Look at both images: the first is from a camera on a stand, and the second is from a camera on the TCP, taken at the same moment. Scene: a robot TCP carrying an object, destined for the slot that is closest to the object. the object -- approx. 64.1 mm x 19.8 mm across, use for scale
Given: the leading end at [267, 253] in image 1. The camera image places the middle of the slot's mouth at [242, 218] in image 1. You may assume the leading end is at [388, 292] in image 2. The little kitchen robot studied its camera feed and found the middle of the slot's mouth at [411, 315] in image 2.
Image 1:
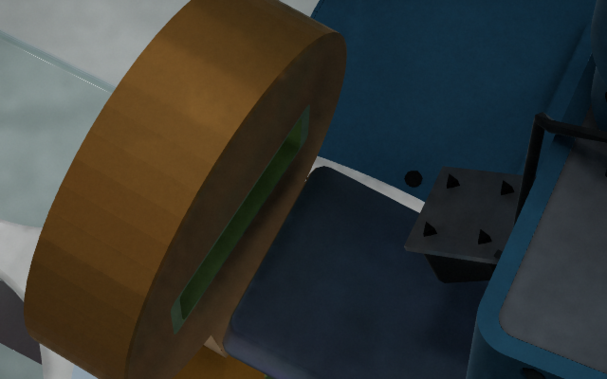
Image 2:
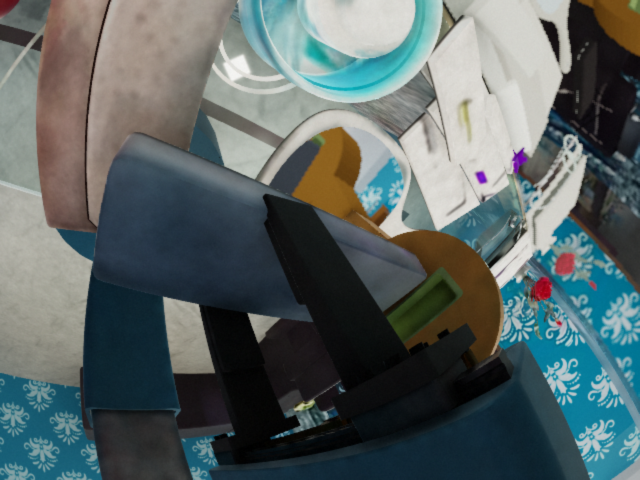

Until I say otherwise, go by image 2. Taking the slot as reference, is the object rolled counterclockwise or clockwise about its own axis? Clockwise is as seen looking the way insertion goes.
Clockwise

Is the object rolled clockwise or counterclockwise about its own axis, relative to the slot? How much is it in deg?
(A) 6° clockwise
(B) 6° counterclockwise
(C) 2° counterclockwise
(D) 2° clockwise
A

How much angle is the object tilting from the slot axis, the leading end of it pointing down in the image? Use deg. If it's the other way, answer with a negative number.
1

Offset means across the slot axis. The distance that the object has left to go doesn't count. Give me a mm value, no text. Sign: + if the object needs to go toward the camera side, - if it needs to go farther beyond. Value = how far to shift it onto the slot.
16.8

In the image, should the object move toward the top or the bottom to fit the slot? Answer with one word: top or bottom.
bottom

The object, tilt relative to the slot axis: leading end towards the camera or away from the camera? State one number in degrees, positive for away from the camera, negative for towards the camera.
-7

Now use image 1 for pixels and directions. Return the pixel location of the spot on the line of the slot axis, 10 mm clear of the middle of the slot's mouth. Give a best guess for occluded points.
[271, 235]

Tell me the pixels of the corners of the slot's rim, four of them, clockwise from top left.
[301, 115], [300, 147], [182, 322], [179, 297]

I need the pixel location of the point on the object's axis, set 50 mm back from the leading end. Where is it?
[413, 329]

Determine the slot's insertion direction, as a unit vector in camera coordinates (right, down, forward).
[-0.86, -0.48, 0.19]

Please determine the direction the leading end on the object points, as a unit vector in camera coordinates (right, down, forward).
[-0.89, -0.46, 0.06]

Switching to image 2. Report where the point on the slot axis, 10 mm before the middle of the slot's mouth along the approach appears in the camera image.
[405, 315]

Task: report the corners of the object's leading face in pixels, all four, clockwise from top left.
[354, 304], [415, 255], [428, 277], [363, 326]

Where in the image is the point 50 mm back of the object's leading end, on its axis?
[338, 280]

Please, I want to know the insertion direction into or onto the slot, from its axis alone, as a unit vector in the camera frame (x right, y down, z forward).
[0.66, 0.26, 0.71]

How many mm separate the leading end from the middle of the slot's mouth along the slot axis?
7.6 mm

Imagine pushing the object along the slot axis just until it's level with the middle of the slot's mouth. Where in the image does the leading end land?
[393, 293]

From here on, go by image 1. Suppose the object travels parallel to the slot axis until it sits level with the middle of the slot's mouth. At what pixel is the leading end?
[246, 241]

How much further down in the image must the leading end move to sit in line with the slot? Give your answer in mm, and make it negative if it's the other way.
-5.3

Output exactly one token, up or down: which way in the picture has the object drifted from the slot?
down
